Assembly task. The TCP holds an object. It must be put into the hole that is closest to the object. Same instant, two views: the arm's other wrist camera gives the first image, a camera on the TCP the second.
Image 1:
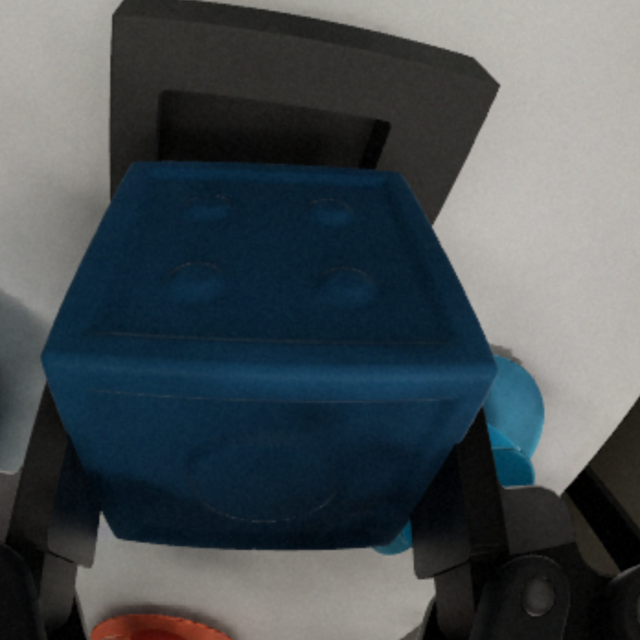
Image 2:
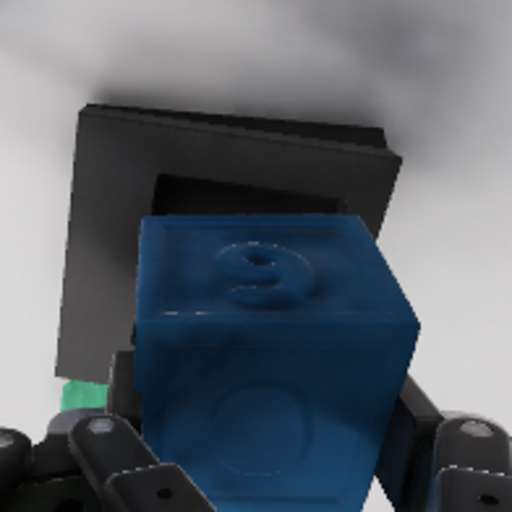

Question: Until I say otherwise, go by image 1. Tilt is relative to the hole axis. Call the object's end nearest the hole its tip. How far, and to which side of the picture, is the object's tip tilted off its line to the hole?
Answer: 2° to the right
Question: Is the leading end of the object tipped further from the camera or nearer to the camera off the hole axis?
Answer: Further
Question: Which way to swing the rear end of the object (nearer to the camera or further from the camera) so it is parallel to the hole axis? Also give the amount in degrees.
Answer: Further, 10°
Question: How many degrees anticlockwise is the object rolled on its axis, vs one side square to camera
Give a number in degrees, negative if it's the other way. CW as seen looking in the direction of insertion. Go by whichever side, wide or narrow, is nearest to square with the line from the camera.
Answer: -3
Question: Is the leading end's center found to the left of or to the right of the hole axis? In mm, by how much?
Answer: Left, 1 mm
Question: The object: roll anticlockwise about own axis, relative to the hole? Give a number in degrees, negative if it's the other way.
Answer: 8
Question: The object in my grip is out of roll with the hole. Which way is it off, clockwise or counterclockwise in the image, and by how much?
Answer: Counterclockwise, by 8°.
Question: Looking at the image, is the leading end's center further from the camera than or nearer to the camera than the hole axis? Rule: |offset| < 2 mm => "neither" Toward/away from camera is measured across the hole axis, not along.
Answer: neither
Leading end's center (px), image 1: (261, 271)
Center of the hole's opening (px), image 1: (259, 195)
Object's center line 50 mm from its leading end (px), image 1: (260, 470)
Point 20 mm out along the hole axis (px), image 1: (262, 248)
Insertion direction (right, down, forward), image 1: [-0.02, -0.71, 0.71]
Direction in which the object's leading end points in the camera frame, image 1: [0.02, -0.58, 0.81]
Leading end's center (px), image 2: (239, 307)
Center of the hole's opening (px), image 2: (232, 278)
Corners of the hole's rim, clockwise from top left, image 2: (156, 171), (349, 200), (298, 371), (130, 345)
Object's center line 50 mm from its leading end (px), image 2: (260, 420)
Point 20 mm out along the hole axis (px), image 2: (235, 299)
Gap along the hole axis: 27 mm
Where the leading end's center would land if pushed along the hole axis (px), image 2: (233, 277)
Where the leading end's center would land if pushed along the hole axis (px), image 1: (256, 196)
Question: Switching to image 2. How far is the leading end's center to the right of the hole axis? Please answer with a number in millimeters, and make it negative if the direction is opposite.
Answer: 1
